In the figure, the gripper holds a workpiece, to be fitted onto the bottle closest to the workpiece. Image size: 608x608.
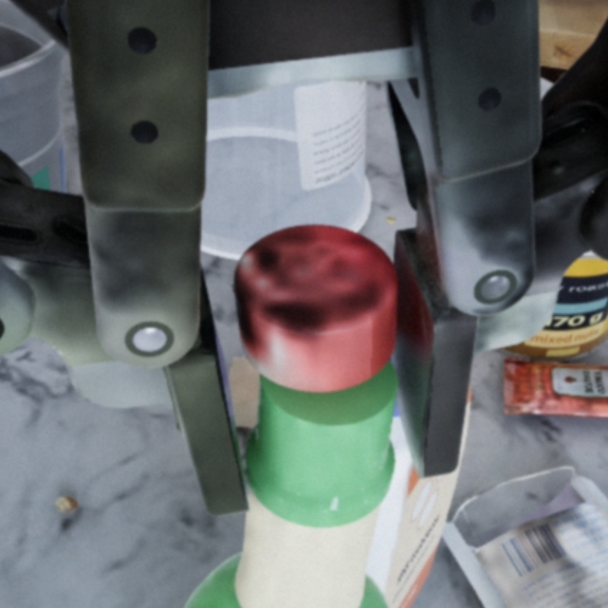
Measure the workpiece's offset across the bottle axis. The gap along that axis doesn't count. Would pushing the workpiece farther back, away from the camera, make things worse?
Yes
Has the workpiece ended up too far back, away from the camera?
Yes
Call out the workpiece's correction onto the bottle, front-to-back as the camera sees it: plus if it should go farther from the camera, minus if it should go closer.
-7.6 mm
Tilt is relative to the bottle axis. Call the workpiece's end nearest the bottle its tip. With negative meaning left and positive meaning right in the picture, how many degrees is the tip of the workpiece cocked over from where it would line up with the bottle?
3.6°
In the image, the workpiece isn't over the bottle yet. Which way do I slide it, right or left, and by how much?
Right, 2.2 mm
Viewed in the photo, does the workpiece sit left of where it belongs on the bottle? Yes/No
Yes
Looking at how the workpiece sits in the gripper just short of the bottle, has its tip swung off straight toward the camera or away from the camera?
Its tip has swung 2.6° away from the camera.
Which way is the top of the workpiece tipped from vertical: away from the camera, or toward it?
toward
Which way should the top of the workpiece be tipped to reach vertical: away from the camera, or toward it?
away
